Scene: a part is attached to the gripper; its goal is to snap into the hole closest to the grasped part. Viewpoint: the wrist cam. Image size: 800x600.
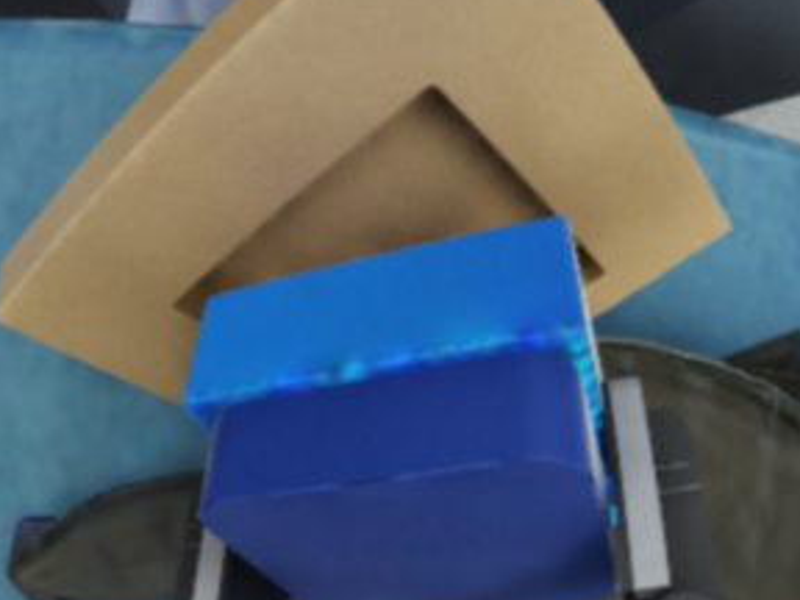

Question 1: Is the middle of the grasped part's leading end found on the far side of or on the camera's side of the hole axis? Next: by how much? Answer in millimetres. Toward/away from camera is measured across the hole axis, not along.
Far side, 0.3 mm

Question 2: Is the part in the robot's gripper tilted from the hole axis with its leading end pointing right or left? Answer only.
Right

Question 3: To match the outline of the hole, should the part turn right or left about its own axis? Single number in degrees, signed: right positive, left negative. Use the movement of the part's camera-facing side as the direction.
-19

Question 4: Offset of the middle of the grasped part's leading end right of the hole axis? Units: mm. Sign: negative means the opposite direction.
0.6
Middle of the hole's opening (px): [402, 285]
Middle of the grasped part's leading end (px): [431, 366]
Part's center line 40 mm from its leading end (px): [428, 560]
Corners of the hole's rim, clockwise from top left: [170, 306], [432, 82], [606, 272], [382, 419]
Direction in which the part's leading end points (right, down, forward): [0.05, -0.83, 0.56]
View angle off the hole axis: 46 deg
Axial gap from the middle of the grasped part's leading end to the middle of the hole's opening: 22.4 mm
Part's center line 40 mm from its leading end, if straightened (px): [487, 552]
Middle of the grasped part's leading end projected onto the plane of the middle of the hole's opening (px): [405, 285]
